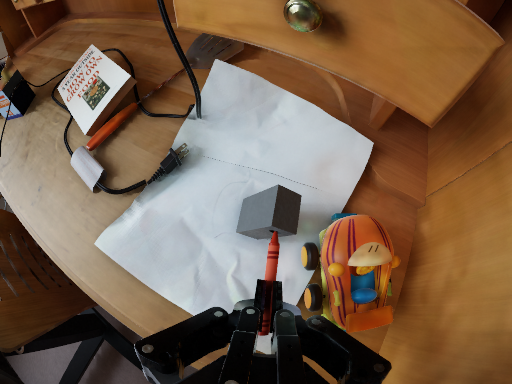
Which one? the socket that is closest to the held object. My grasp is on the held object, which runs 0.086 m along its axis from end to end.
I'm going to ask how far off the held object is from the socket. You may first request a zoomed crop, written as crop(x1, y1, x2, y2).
crop(240, 190, 340, 290)
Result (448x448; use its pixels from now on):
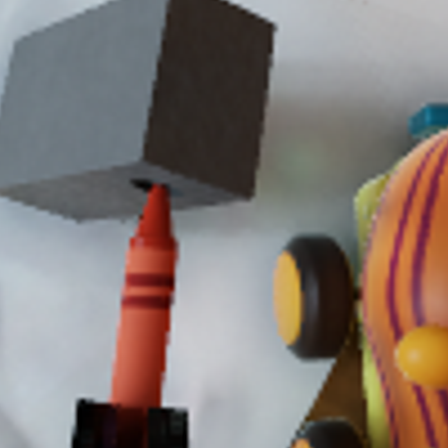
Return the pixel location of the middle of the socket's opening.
[157, 188]
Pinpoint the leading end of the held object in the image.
[160, 185]
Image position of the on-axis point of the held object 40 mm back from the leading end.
[136, 402]
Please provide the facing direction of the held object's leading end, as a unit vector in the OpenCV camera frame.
[0.12, -0.93, 0.35]
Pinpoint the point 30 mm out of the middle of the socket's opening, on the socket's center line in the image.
[130, 342]
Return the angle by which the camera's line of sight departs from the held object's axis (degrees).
78°
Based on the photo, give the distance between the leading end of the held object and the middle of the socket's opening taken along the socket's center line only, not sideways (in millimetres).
1 mm
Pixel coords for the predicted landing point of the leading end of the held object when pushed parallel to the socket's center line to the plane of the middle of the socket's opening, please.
[161, 178]
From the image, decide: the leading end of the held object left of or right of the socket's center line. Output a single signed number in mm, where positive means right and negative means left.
0
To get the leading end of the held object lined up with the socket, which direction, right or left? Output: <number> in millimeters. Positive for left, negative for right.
0
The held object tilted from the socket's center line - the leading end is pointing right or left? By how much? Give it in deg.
left, 4°
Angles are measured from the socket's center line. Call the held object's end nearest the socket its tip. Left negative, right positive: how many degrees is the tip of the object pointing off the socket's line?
-4°
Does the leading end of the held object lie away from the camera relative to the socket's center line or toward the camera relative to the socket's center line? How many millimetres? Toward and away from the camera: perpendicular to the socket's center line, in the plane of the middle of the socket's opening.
Unclear from this view: somewhere between 20 mm toward and 5 mm toward. I'd look again from closer, or from another side.
